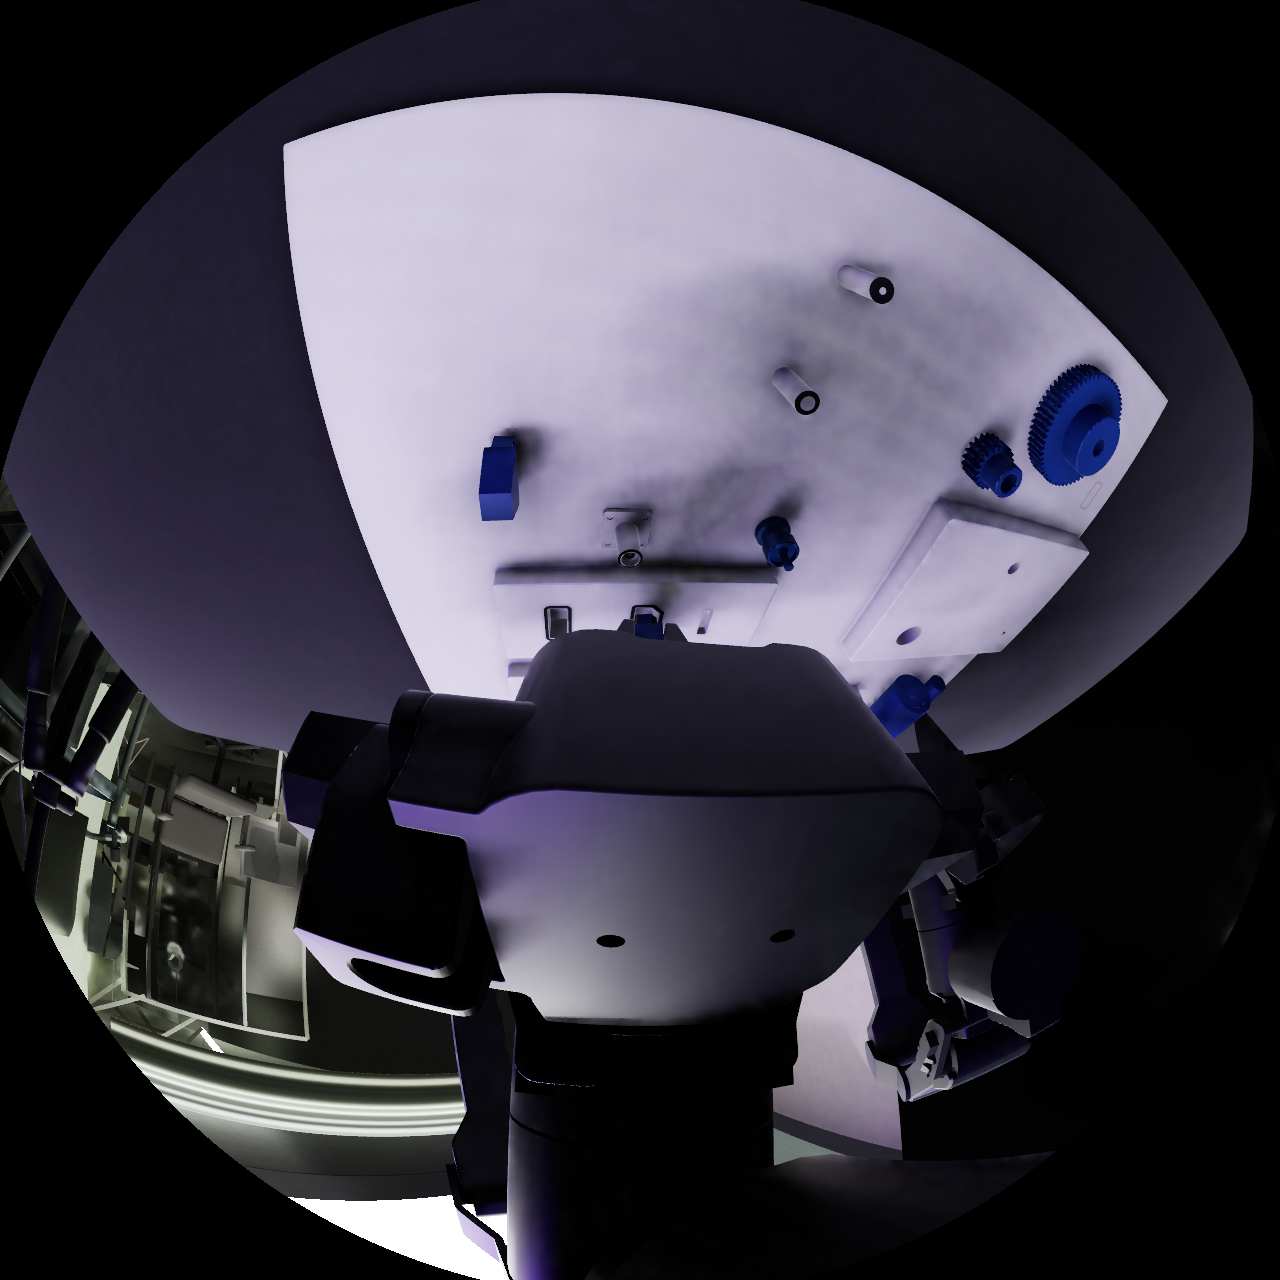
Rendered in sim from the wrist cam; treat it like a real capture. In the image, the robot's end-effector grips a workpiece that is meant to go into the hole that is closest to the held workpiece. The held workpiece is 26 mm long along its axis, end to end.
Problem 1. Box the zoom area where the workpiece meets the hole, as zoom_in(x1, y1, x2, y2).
zoom_in(590, 570, 690, 670)
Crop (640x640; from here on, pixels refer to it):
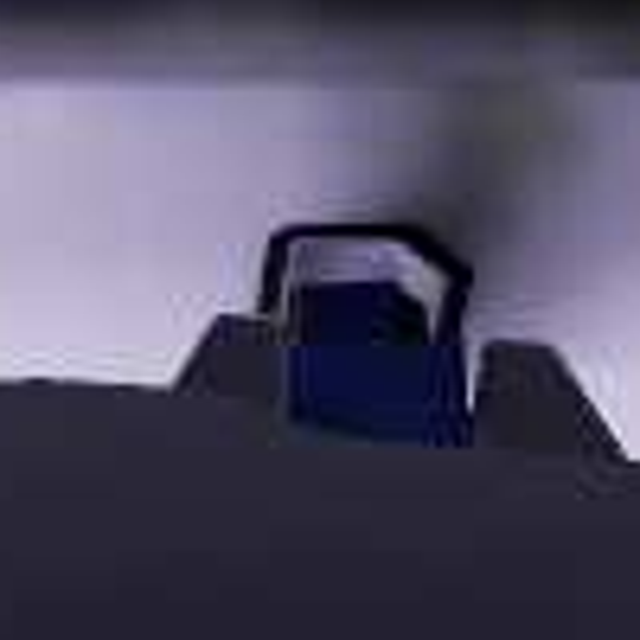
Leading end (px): x=367, y=387
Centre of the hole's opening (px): x=357, y=334
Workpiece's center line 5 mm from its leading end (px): x=369, y=431
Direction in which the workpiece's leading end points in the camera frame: [0.00, -0.59, 0.81]
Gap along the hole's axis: 4.7 mm
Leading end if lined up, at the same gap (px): x=365, y=390
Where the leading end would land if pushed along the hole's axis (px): x=359, y=331

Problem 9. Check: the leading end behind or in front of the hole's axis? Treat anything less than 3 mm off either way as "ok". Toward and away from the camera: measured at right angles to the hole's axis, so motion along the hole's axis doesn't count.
ok

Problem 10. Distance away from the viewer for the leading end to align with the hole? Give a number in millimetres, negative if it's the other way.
0.3

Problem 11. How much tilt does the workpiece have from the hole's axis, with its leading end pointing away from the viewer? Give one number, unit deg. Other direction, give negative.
18.4

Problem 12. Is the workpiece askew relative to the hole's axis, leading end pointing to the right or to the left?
Right
